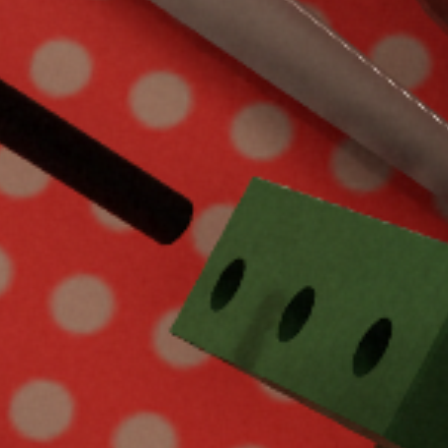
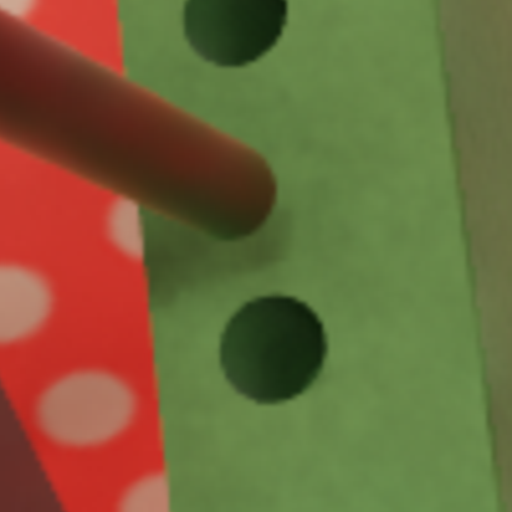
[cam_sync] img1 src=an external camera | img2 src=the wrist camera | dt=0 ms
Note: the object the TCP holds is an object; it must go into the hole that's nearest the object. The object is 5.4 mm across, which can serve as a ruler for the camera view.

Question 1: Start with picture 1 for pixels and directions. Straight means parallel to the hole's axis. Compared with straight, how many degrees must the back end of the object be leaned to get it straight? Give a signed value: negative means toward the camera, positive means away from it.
+8°
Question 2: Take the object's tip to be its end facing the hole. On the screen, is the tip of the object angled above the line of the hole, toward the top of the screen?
No
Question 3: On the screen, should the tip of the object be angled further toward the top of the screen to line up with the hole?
Yes
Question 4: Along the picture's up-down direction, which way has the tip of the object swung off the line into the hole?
Downward
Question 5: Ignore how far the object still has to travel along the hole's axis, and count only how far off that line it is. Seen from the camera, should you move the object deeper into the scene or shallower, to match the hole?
Shallower
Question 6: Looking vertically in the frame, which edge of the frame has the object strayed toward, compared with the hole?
The top edge
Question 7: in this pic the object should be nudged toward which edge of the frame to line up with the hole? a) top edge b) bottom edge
b
